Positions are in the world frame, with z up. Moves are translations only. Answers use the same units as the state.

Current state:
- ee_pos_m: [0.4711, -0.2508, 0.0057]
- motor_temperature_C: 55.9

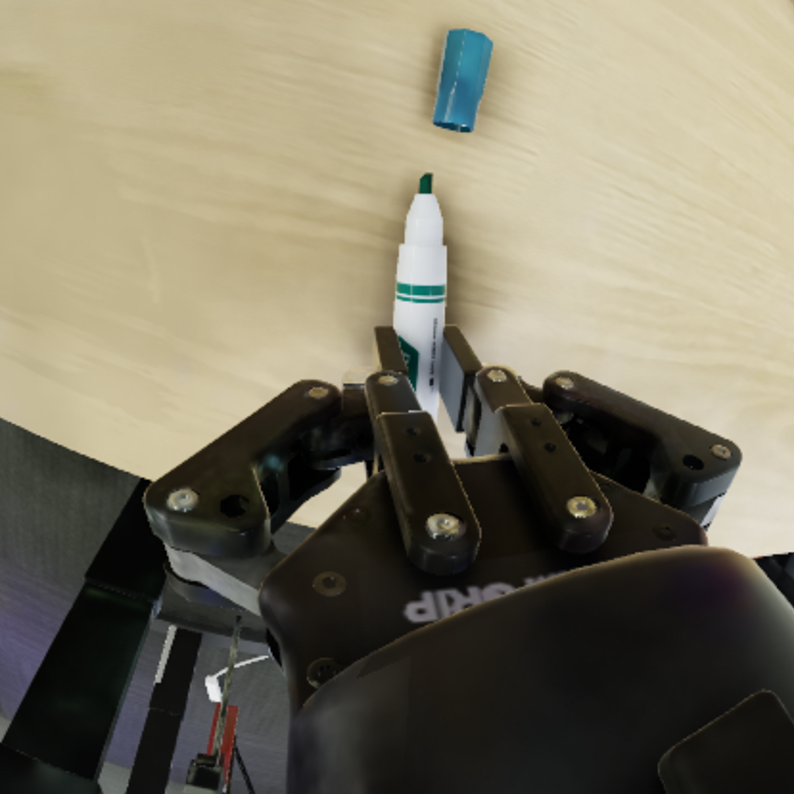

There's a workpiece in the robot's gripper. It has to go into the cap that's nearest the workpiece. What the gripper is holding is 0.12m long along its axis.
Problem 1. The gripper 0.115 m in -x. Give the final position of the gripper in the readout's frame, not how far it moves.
[0.3561, -0.2508, 0.0057]
